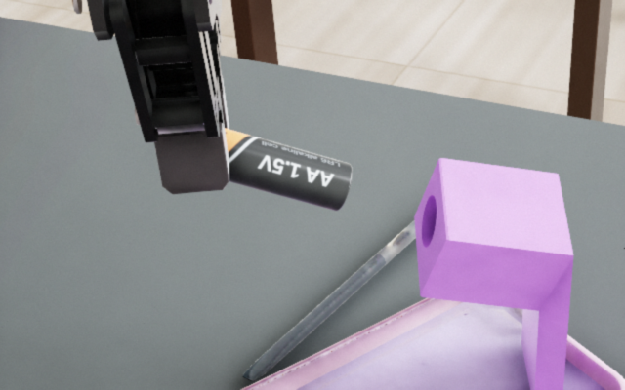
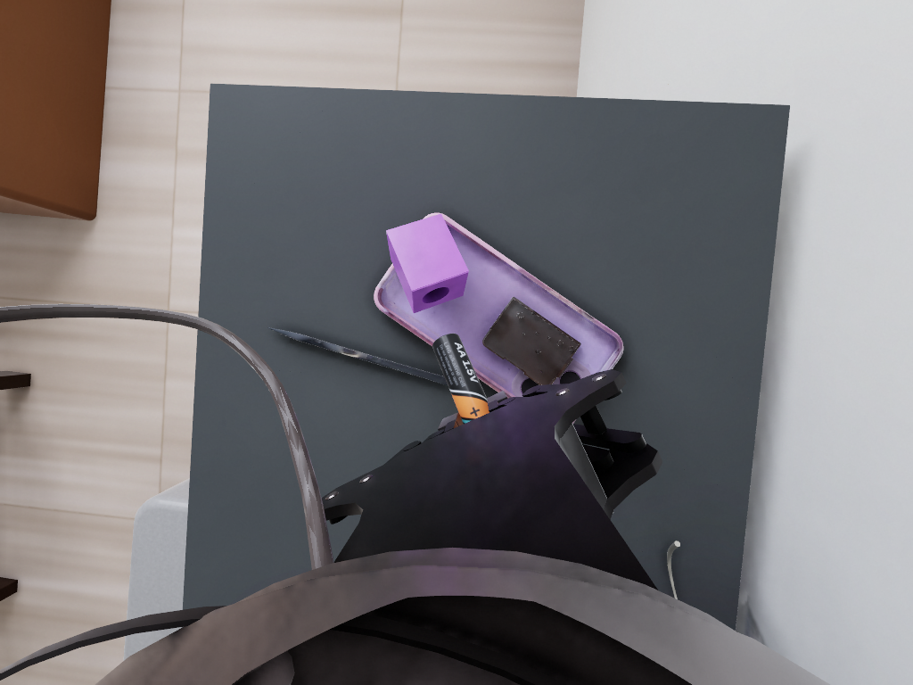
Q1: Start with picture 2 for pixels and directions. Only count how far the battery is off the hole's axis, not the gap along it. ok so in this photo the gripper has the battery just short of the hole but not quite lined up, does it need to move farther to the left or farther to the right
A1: farther to the right

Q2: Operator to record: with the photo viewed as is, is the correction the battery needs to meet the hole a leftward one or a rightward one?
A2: Rightward

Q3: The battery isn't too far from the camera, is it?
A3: No, it isn't.

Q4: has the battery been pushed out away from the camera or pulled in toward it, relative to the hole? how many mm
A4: pulled in toward the camera, 5 mm

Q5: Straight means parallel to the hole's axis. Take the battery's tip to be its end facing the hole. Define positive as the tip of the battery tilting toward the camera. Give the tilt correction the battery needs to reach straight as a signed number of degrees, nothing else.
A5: 10

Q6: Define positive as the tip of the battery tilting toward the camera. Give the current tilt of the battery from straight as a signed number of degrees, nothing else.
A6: -10

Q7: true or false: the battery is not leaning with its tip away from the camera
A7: false
